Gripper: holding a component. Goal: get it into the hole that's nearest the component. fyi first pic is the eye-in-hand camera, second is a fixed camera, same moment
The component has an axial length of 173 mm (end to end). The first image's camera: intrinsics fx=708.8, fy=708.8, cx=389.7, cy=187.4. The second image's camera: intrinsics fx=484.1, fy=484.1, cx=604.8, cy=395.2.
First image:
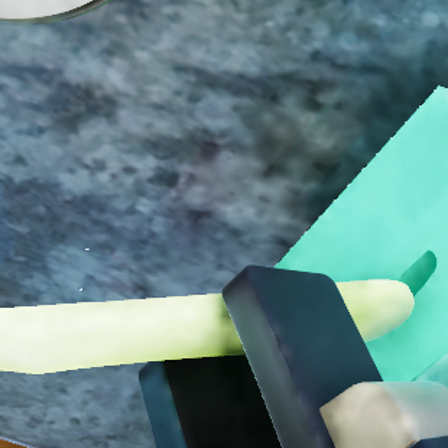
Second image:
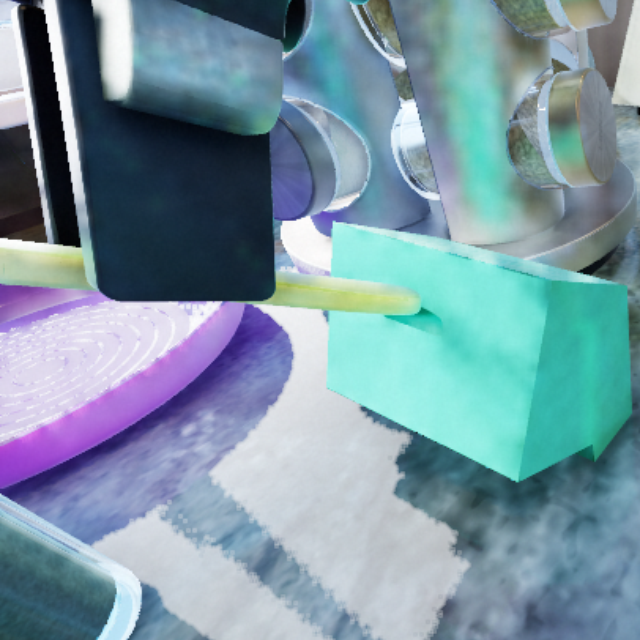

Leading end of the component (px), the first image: (399, 314)
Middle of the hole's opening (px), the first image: (405, 288)
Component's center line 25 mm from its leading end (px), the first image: (326, 321)
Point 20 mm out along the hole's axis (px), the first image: (345, 288)
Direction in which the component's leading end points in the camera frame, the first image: [0.60, 0.08, 0.79]
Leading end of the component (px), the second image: (411, 298)
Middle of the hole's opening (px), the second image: (411, 315)
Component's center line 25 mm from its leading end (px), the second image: (312, 289)
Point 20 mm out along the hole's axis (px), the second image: (340, 317)
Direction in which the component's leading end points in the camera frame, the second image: [0.50, -0.10, 0.86]
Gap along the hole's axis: 2.9 mm
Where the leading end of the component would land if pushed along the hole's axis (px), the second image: (420, 298)
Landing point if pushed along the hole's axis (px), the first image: (407, 313)
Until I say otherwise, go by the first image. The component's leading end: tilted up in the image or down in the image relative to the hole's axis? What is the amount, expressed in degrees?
1° up
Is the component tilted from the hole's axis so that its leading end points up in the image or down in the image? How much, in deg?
1° up
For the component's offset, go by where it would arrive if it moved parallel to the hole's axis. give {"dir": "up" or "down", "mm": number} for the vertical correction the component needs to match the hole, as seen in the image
{"dir": "up", "mm": 5.9}
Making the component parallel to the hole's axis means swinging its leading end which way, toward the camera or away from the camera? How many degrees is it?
4° toward
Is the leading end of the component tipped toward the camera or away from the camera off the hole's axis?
Away
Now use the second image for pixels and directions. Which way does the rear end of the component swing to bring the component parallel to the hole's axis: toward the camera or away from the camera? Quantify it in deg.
2° toward
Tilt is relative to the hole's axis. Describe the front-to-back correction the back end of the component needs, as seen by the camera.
Leaning toward the camera
